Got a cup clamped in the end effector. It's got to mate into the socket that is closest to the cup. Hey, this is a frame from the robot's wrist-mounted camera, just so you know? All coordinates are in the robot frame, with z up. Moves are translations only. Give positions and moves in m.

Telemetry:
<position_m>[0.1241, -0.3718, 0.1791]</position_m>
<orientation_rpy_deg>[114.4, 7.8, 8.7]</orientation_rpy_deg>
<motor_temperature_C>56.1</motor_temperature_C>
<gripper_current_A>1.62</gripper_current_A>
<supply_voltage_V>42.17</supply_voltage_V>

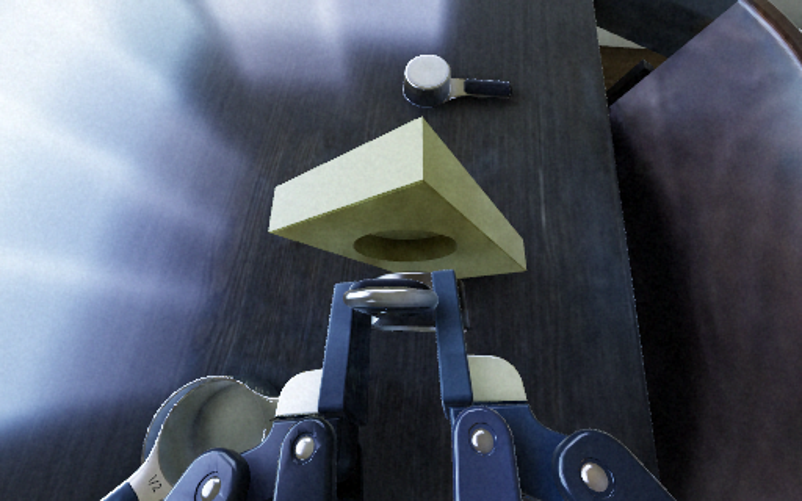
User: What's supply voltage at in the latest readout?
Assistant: 42.17 V
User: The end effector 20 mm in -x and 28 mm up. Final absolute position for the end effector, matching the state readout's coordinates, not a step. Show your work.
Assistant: Now at [0.1241, -0.3718, 0.1791]
Move by [-0.0200, 0.0000, 0.0280]
x: 0.1241 - 0.0200 = 0.1041
y: -0.3718 + 0.0000 = -0.3718
z: 0.1791 + 0.0280 = 0.2071
So: [0.1041, -0.3718, 0.2071]
